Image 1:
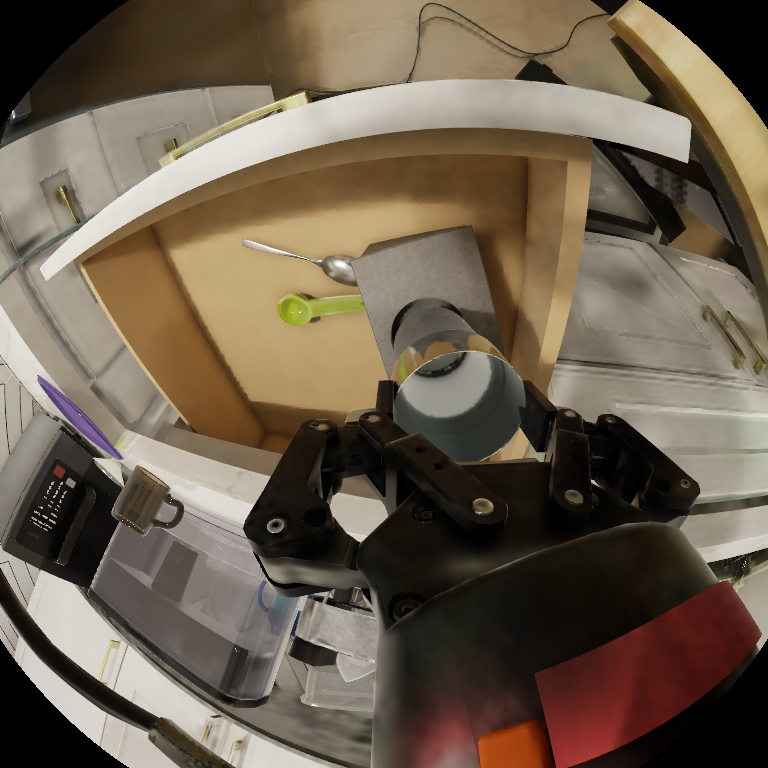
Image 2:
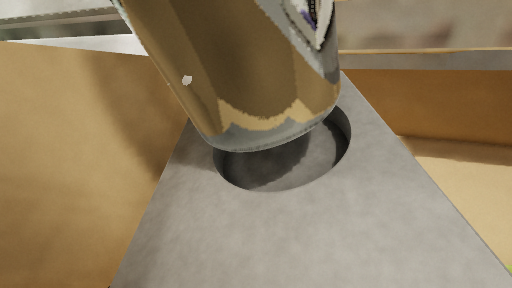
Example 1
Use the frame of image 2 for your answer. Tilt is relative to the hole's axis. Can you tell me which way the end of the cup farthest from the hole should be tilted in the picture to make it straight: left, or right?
Right

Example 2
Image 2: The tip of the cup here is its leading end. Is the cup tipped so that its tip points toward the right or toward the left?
Its tip points toward the right.

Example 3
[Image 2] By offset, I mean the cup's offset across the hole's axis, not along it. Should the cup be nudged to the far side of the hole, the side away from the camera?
No

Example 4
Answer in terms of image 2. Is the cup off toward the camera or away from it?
away

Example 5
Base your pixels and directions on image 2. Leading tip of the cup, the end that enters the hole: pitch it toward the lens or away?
Away

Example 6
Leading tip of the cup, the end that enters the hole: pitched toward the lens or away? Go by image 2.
Toward the lens

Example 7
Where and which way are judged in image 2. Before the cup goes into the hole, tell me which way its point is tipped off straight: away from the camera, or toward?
Toward
